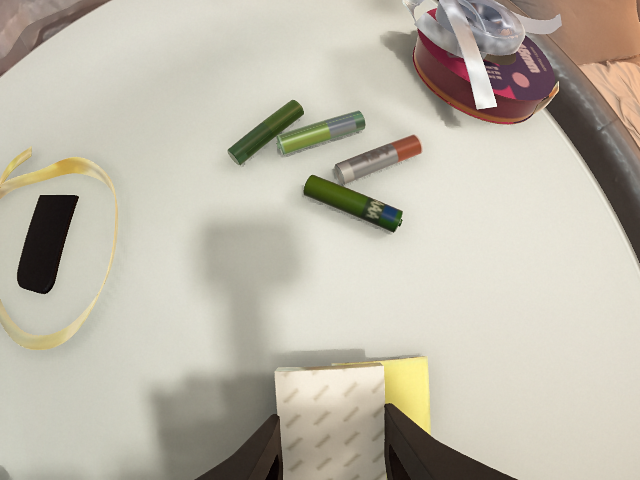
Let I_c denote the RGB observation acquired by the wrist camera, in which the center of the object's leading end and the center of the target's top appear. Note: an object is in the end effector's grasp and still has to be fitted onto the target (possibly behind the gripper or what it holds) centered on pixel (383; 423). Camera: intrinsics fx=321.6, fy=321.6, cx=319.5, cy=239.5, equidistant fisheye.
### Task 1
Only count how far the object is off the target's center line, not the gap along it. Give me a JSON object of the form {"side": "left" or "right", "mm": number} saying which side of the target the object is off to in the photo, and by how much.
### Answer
{"side": "left", "mm": 19.4}

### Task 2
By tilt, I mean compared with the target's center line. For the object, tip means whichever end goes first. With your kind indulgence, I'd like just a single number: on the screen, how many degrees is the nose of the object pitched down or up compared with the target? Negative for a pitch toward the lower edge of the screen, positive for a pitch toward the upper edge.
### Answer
+7°

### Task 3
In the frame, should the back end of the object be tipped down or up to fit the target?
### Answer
up

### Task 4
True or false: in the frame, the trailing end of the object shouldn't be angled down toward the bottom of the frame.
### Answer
True
